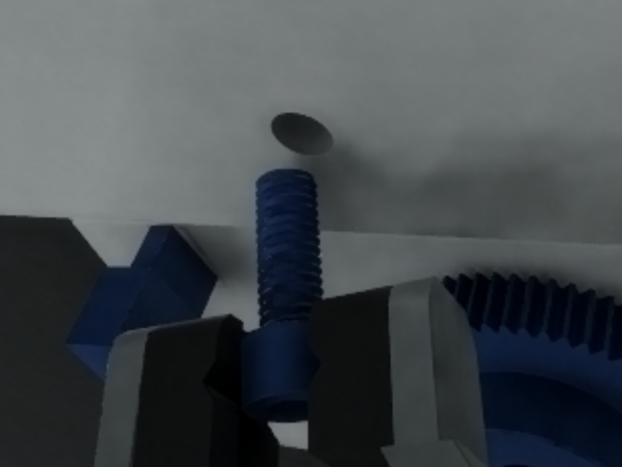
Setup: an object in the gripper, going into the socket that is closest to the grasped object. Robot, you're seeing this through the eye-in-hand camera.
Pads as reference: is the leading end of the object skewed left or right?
Left
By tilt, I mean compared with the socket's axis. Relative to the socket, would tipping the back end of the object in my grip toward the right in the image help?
No
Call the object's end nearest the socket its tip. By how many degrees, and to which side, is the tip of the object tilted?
23° to the left
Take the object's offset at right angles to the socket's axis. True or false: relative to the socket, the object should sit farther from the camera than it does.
False
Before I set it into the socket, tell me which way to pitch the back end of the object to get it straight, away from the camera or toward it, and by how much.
Toward the camera by 3°
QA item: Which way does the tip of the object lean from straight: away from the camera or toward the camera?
The tip leans 3° toward the camera.
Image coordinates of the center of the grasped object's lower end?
(286, 182)
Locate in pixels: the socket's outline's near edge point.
(309, 117)
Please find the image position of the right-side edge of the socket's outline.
(331, 148)
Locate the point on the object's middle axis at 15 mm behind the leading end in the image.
(292, 292)
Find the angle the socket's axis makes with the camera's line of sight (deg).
56
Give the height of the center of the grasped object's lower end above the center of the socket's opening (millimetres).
7
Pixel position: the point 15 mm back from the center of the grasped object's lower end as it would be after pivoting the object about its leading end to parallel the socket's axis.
(245, 279)
